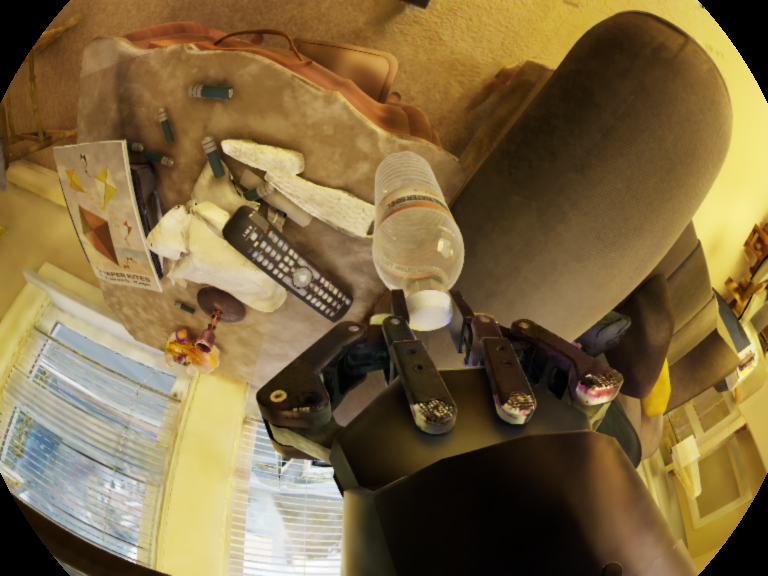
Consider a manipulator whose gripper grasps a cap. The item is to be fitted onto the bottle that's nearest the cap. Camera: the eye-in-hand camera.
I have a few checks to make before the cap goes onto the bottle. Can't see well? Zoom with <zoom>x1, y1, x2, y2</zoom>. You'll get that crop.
<zoom>370, 250, 470, 350</zoom>
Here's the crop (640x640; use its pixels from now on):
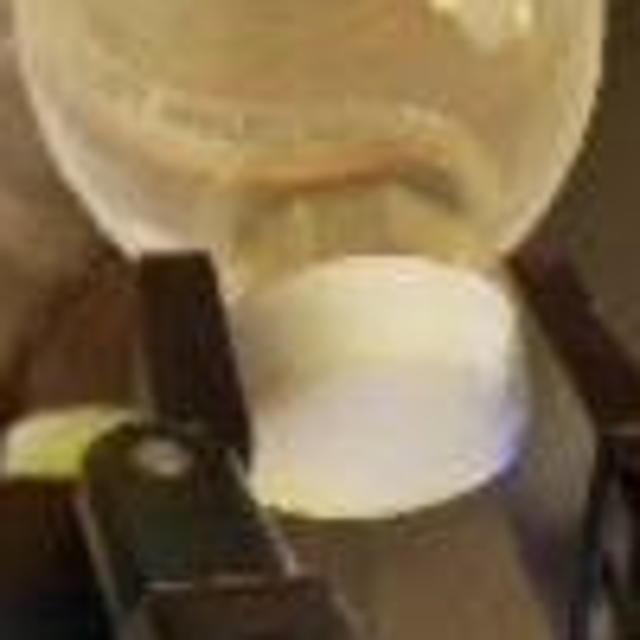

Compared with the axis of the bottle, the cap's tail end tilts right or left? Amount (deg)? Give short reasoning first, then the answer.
Leading end at (361, 344)
10 mm back along its center line: (372, 441)
If it were straight, that would be at (375, 429)
The difference has a component of 4.9 px left
At about 11.45 px/mm, that's 4.9 / 11.45 = 0.4 mm
Its tail end leans asin(0.4 / 10) = 2° that way, so its leading end points right
So: left, 2°

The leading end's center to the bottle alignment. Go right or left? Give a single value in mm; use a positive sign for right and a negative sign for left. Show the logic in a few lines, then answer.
Leading end at (361, 344), bottle at (365, 326)
Gap along the axis ≈ 3.6 mm
Pushed straight on, it lands at (357, 315)
Its miss has a component of 6.2 px left
Scale that way ≈ 10.85 px/mm
Offset = 6.2 / 10.85 = 0.6 mm
So: 0.6

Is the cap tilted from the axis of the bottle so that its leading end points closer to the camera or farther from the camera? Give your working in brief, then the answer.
If it were straight, the cap would be seen about 48° from end-on
It's seen about 59° from end-on
Its tail end leans 59 - 48 = 11° farther from the camera, so its leading end points closer to the camera
So: closer

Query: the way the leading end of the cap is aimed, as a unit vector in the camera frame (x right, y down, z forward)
[-0.02, -0.82, 0.57]

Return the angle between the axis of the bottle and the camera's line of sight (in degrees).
48°

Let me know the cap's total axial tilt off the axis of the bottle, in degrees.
11°
